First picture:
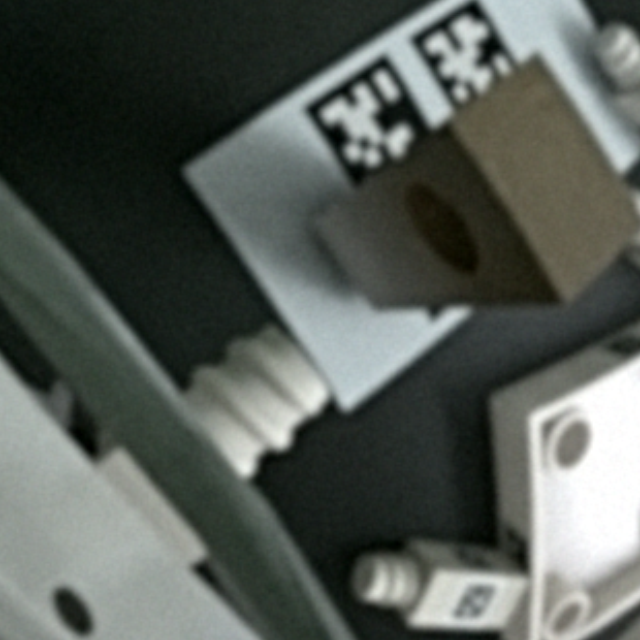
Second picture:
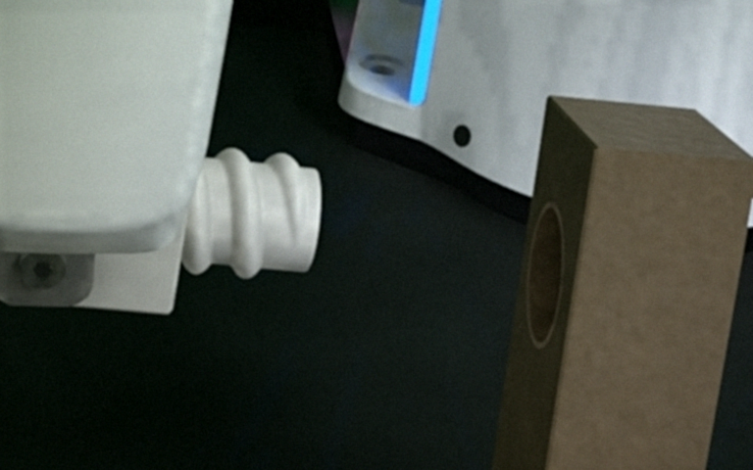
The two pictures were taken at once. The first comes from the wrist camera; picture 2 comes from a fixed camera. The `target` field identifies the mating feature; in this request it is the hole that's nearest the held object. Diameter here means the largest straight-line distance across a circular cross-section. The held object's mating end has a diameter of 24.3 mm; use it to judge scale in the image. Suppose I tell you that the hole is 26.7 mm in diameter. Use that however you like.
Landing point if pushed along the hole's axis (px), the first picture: (461, 234)
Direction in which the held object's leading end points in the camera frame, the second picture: [0.97, 0.09, 0.21]
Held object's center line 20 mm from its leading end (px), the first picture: (227, 419)
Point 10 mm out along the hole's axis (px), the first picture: (412, 253)
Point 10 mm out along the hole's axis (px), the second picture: (495, 271)
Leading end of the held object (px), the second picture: (310, 220)
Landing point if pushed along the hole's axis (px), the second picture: (553, 241)
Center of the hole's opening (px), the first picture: (441, 230)
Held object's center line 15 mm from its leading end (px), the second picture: (232, 212)

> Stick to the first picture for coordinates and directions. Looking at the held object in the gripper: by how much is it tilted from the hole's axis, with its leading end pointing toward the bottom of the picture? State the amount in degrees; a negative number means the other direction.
-2.8

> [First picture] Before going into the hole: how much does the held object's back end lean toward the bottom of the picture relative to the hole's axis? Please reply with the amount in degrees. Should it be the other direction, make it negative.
2.8

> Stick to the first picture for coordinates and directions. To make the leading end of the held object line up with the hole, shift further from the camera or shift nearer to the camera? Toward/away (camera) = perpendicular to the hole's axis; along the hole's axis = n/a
Further

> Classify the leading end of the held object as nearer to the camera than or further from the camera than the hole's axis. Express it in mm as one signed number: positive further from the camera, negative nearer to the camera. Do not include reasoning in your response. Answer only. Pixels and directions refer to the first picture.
-7
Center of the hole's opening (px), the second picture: (544, 275)

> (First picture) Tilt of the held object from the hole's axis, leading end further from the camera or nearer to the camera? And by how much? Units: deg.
1.1° further
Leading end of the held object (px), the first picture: (299, 360)
